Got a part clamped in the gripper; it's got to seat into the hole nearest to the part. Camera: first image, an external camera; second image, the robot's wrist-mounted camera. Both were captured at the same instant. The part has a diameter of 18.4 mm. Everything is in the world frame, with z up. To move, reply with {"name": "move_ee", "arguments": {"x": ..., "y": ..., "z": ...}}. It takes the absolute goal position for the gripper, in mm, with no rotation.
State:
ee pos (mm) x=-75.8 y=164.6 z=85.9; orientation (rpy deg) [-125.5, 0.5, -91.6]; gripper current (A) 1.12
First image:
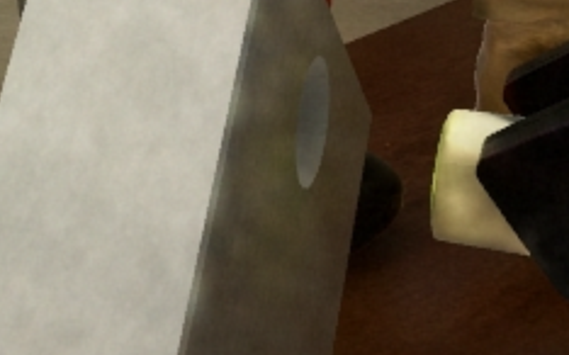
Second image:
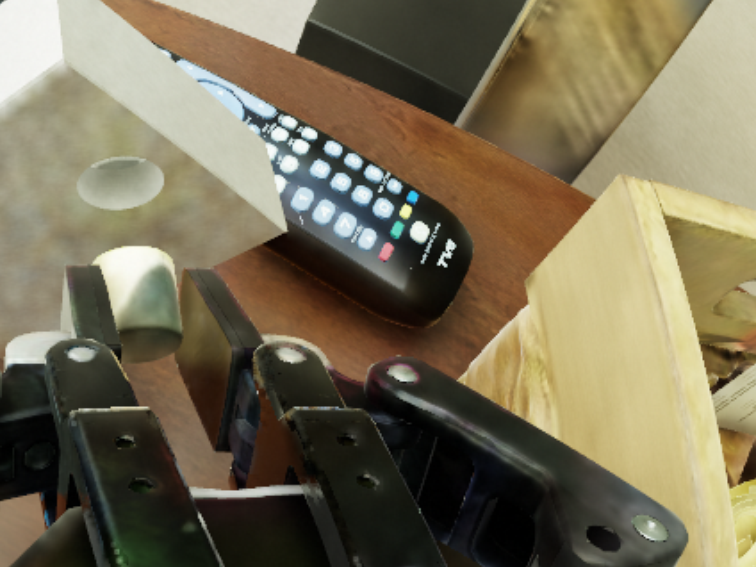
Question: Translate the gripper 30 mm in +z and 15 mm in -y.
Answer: {"name": "move_ee", "arguments": {"x": -75.8, "y": 149.6, "z": 115.9}}
